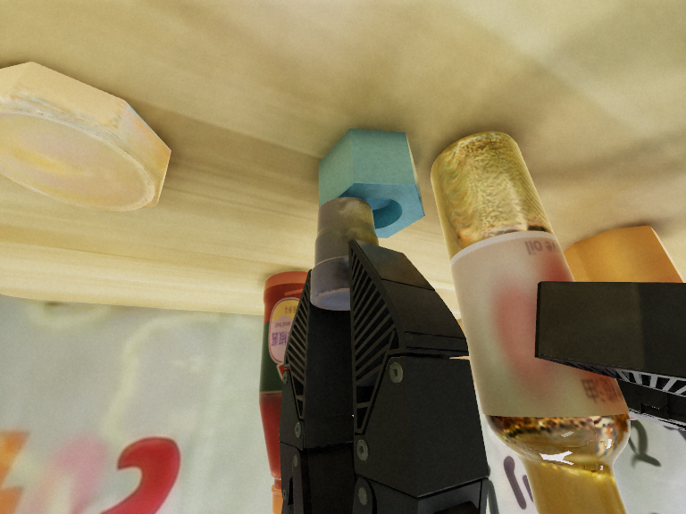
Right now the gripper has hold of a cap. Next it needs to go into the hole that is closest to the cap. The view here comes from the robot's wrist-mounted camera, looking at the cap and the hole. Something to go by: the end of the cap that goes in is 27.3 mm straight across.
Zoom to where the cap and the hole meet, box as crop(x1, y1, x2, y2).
crop(250, 140, 430, 320)
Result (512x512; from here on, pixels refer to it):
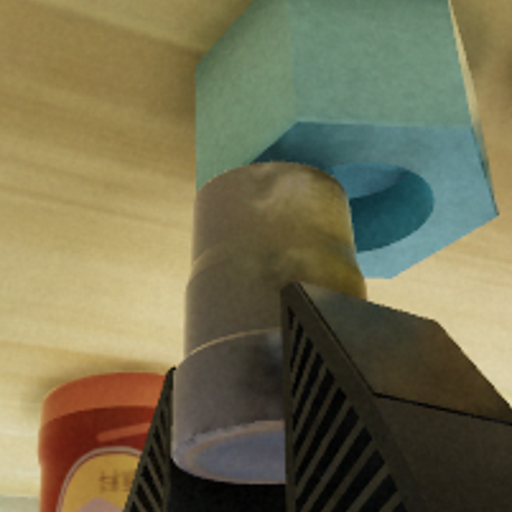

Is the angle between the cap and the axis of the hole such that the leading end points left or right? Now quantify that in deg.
0.2° left

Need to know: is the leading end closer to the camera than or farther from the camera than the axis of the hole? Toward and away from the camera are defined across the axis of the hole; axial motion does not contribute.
closer

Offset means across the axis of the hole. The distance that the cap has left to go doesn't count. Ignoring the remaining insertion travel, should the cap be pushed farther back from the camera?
Yes.

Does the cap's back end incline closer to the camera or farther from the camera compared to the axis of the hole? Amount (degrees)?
1.4° farther

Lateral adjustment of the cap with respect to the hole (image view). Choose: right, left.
Right

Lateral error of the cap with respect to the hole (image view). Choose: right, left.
Left

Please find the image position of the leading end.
(269, 206)

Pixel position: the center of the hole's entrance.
(351, 212)

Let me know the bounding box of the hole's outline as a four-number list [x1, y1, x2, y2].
[270, 162, 434, 254]

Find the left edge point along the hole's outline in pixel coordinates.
(270, 219)

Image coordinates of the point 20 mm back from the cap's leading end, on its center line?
(276, 312)

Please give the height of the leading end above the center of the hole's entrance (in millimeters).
1

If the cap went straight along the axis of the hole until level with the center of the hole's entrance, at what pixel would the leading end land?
(269, 203)

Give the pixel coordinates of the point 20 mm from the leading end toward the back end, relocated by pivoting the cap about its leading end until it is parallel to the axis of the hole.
(275, 310)
